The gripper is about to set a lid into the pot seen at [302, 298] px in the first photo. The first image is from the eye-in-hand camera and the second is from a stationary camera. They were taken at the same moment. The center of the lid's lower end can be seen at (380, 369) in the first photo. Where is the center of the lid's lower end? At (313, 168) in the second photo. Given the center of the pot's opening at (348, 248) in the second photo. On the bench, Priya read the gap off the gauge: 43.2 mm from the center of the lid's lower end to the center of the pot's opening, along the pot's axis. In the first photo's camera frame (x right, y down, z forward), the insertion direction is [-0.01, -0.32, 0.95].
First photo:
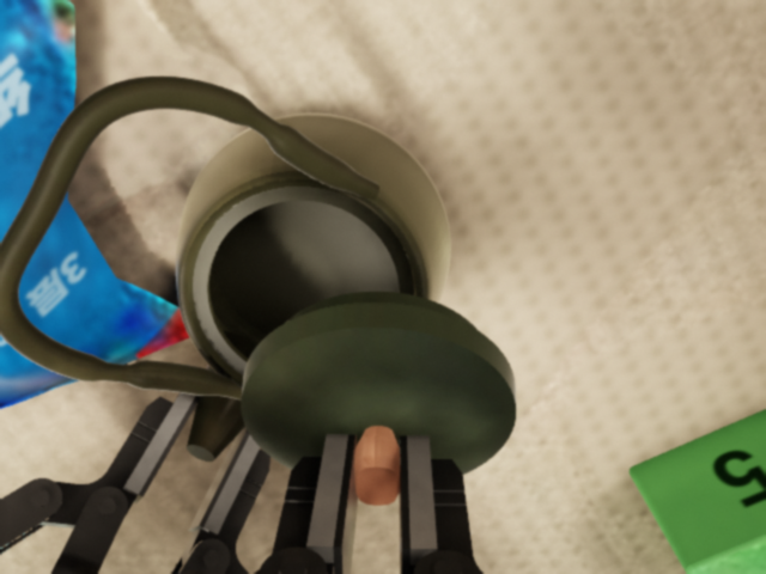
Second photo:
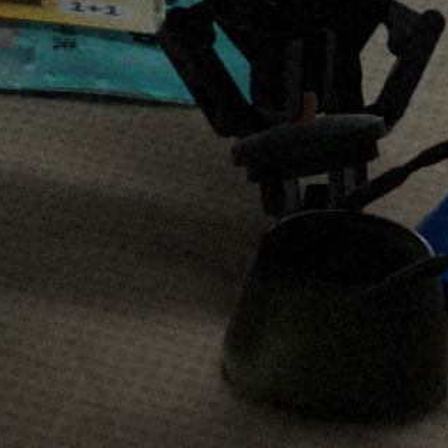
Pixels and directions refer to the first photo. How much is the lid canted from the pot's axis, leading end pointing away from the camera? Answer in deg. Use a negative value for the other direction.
-26

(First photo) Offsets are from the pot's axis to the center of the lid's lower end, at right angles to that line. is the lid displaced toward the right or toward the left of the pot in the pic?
toward the right

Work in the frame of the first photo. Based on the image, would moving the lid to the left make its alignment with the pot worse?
No
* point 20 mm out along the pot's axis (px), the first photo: (295, 322)
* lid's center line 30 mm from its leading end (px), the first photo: (376, 474)
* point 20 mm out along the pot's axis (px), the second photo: (353, 206)
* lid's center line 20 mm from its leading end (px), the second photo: (304, 121)
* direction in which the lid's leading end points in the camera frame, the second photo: [0.19, 0.97, 0.12]
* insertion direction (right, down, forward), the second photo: [-0.12, 0.89, 0.45]
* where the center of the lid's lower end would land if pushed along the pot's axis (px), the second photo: (303, 259)
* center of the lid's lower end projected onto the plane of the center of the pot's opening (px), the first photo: (379, 310)
